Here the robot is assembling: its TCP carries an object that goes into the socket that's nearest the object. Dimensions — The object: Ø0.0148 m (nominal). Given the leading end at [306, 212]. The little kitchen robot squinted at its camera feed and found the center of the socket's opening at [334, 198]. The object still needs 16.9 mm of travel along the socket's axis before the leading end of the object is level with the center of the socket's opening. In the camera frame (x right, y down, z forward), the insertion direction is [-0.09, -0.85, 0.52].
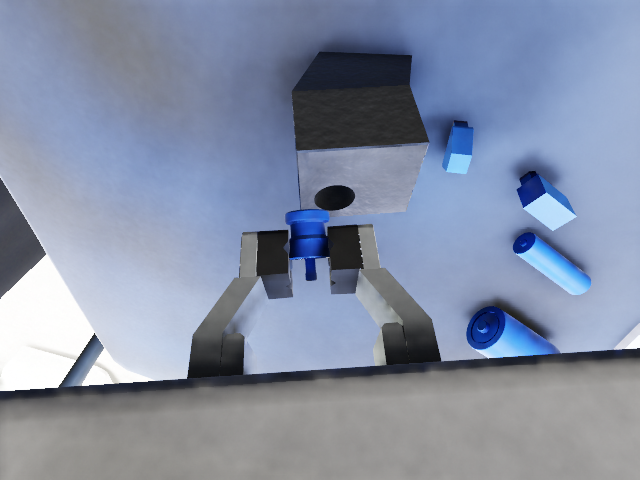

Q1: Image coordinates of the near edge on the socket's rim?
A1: [333, 185]

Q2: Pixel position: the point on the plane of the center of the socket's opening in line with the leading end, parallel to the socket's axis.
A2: [303, 173]

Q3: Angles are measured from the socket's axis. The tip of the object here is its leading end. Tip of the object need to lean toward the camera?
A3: No

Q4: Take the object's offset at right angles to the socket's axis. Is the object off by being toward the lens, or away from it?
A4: Toward the lens, 16.3 mm.

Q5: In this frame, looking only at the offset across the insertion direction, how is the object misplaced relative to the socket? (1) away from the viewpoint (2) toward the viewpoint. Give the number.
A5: 2

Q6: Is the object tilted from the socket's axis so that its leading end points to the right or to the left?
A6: right

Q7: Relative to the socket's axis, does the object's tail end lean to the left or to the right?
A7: left

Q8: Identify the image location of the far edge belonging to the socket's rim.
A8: [335, 210]

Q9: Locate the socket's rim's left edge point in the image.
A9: [314, 201]

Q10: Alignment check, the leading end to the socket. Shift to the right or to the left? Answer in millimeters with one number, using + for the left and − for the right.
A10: -10.5

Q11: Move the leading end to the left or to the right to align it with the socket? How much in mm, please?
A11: right, 10.5 mm

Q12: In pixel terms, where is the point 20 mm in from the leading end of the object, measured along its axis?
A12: [310, 273]

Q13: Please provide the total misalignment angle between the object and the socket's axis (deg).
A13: 27 degrees
